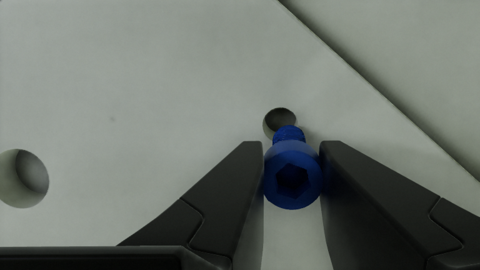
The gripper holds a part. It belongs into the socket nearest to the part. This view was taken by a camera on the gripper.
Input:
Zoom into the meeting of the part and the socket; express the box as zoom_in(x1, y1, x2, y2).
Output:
zoom_in(230, 90, 340, 200)
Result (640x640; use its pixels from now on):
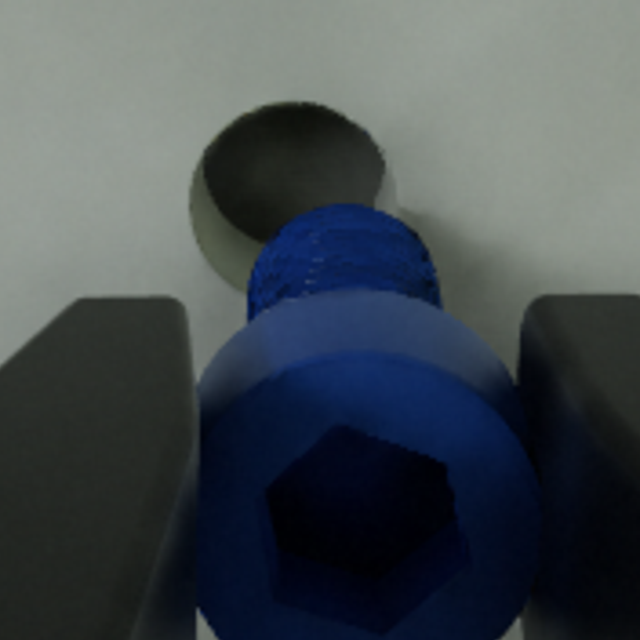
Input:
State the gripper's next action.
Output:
Swing the part's tail end 6° toward the top of the picture, pivoting on its leading end. Move the part 2.2 mm to the left and 3.3 mm toward the top of the picture. Then push it straight in.
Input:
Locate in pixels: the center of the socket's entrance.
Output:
(292, 204)
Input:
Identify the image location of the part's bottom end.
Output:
(342, 290)
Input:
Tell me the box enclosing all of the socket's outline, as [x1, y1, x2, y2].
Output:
[192, 104, 393, 303]
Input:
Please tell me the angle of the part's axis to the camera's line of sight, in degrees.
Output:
17°
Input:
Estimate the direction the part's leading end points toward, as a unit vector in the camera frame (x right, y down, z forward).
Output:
[0.07, -0.29, 0.96]
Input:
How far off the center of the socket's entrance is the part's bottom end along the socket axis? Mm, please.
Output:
Hard to tell when looking along the axis: probably 0 to 6 mm. A side view would help.
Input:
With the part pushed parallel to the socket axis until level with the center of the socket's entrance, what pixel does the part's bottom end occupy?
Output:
(341, 278)
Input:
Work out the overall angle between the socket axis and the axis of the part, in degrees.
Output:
6°
